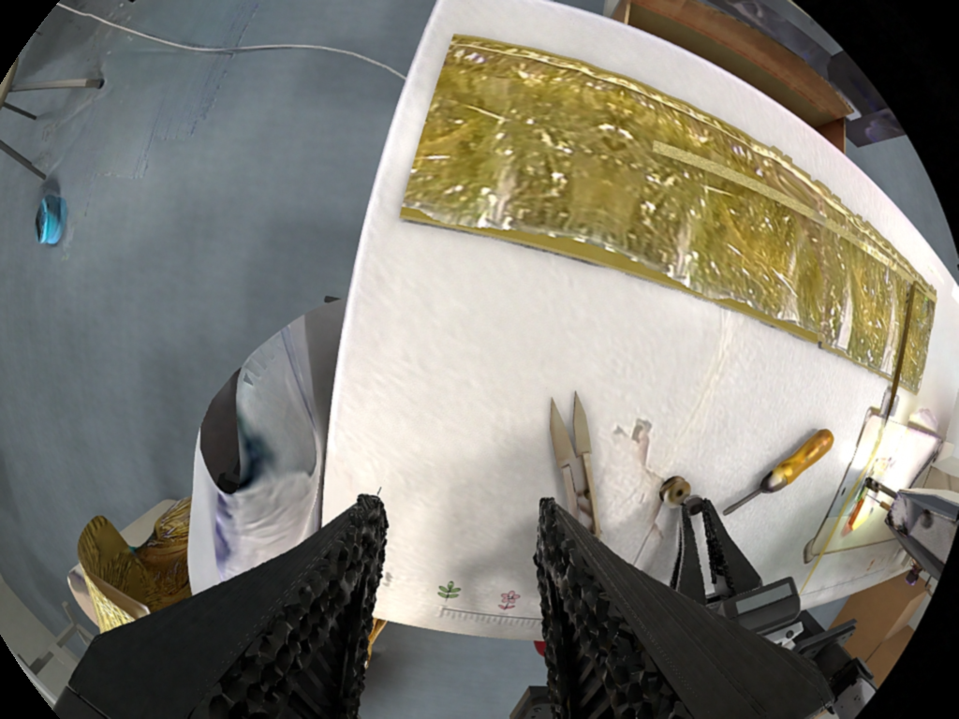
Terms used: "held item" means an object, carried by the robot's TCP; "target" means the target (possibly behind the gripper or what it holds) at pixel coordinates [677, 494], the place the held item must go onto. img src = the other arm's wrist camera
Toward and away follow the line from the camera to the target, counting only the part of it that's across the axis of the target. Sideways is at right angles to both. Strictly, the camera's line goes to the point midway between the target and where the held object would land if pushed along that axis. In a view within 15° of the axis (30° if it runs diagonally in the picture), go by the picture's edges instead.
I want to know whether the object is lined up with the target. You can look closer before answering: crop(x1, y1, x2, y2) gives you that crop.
crop(630, 440, 730, 540)
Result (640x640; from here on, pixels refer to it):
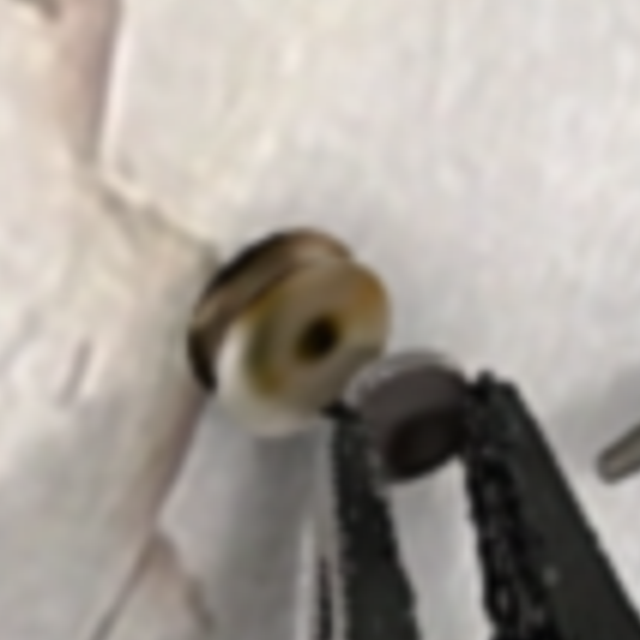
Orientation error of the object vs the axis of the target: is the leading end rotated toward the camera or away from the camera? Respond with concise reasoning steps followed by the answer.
Leading end at (402, 406)
10 mm back along its center line: (425, 454)
If it were straight, that would be at (443, 449)
The difference has a component of 7.4 px toward the camera
At about 5.57 px/mm, that's 7.4 / 5.57 = 1.3 mm
Its tail end leans asin(1.3 / 10) = 7° that way, so its leading end points away from the camera
=> Away
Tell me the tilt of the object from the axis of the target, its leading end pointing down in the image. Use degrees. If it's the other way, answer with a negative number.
-11
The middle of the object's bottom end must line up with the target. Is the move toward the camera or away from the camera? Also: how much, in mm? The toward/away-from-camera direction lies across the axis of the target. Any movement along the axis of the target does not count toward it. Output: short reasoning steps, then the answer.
Leading end at (402, 406), target at (306, 350)
Gap along the axis ≈ 5.5 mm
Pushed straight on, it lands at (380, 384)
Its miss has a component of 76.5 px away from the camera
Scale that way ≈ 5.75 px/mm
Offset = 76.5 / 5.75 = 13.3 mm
=> Toward, 13.3 mm
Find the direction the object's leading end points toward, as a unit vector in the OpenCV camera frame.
[0.21, -0.23, 0.95]
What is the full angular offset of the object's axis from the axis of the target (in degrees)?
14°
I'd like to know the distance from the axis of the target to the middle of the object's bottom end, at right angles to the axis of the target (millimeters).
13.7 mm
